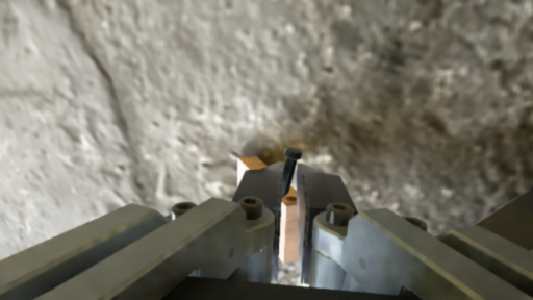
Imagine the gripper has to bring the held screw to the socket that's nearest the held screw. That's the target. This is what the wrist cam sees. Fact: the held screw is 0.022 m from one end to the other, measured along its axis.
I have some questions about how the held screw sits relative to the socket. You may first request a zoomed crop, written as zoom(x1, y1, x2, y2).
zoom(220, 130, 340, 250)
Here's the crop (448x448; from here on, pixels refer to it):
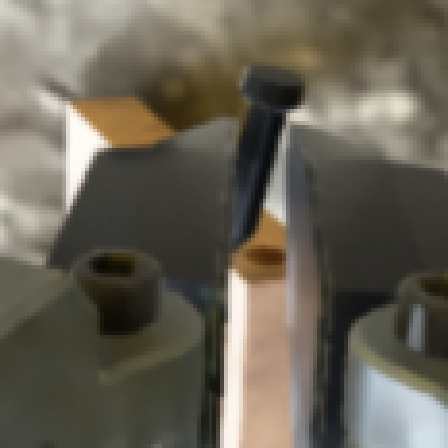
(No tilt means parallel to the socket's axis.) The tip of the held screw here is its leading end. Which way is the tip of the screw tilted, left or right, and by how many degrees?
Left, 11 degrees
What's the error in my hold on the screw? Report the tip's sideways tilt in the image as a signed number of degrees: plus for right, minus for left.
-11°
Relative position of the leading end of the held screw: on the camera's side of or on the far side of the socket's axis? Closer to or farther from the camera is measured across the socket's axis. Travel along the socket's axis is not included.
camera's side
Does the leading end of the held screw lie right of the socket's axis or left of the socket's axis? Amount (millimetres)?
4.2 mm left
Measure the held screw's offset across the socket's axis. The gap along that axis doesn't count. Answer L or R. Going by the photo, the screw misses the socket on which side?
L
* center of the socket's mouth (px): [265, 256]
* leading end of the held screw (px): [231, 251]
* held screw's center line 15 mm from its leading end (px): [261, 133]
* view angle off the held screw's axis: 65°
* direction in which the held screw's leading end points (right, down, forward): [-0.21, 0.93, 0.30]
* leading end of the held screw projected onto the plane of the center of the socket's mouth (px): [229, 289]
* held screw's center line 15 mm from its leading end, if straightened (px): [236, 129]
